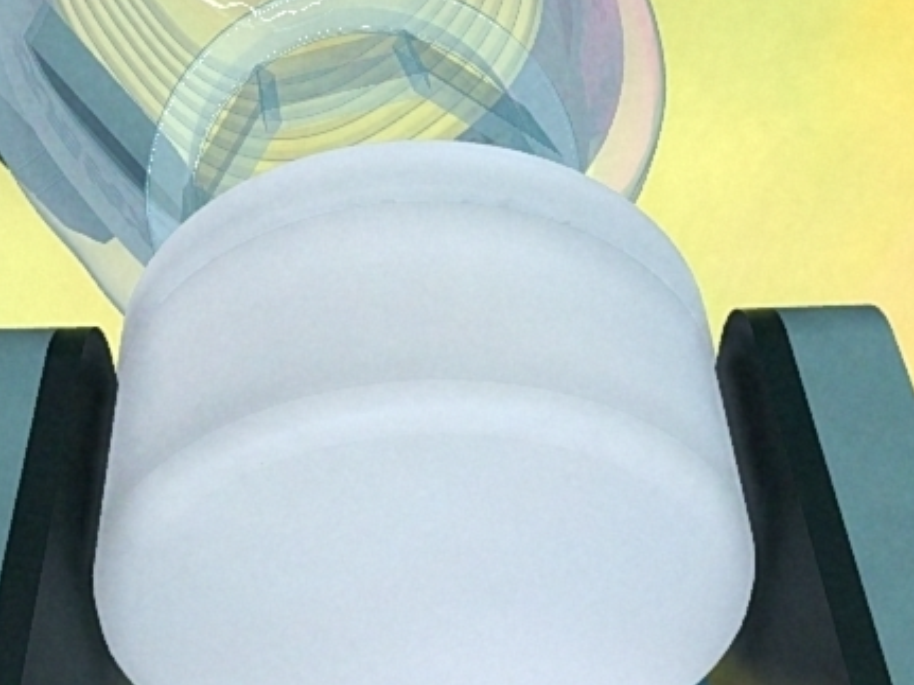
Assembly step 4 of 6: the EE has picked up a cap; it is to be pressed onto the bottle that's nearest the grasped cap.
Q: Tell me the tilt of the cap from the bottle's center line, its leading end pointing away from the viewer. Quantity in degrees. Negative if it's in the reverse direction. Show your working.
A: Leading end at (418, 371)
10 mm back along its center line: (424, 514)
If it were straight, that would be at (441, 452)
The difference has a component of 63.1 px away from the viewer
At about 17.55 px/mm, that's 63.1 / 17.55 = 3.6 mm
Its rear end leans asin(3.6 / 10) = 21° that way, so its leading end points toward the viewer
So: -21

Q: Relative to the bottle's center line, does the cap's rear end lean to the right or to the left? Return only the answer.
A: left
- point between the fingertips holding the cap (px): (425, 530)
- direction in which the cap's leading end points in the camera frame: [-0.07, -0.76, 0.65]
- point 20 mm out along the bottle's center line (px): (428, 410)
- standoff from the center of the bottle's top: 14.9 mm
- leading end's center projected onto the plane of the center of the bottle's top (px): (392, 279)
